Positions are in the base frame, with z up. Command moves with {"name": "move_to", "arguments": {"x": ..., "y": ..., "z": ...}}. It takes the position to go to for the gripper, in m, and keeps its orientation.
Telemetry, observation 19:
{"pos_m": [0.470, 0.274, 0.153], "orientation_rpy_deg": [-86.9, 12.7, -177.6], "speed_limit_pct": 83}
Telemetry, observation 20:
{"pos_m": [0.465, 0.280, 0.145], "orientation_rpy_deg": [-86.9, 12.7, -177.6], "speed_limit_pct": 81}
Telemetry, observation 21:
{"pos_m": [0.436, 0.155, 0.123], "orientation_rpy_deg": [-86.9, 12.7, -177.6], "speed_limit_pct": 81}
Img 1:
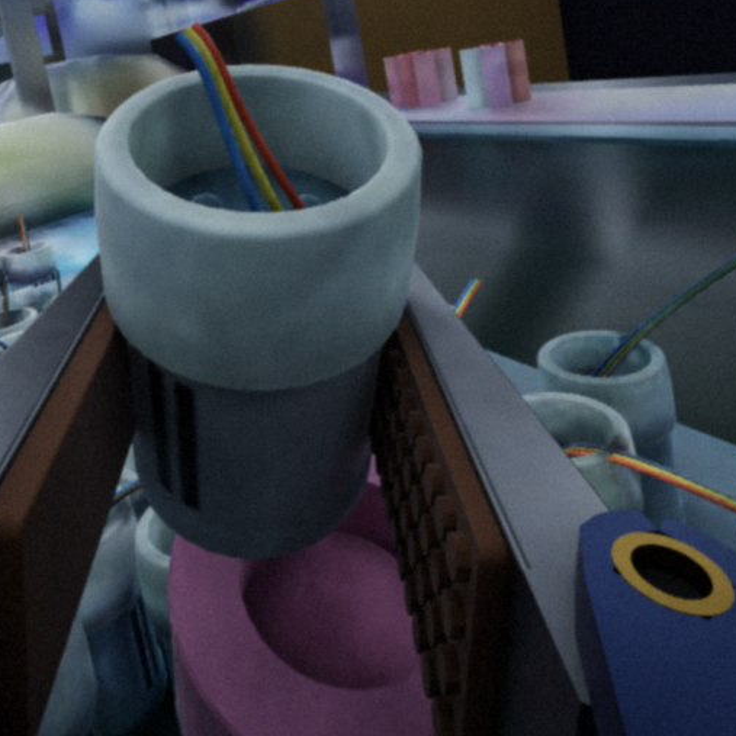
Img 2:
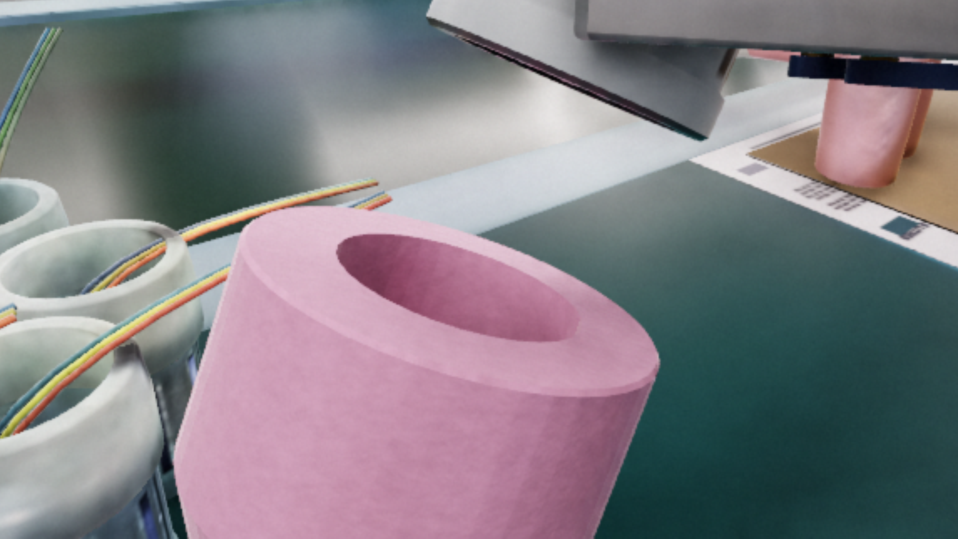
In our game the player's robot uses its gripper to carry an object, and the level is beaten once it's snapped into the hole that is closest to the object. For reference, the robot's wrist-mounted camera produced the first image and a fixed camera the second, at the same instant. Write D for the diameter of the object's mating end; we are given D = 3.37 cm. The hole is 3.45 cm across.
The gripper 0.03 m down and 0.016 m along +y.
{"name": "move_to", "arguments": {"x": 0.436, "y": 0.171, "z": 0.093}}
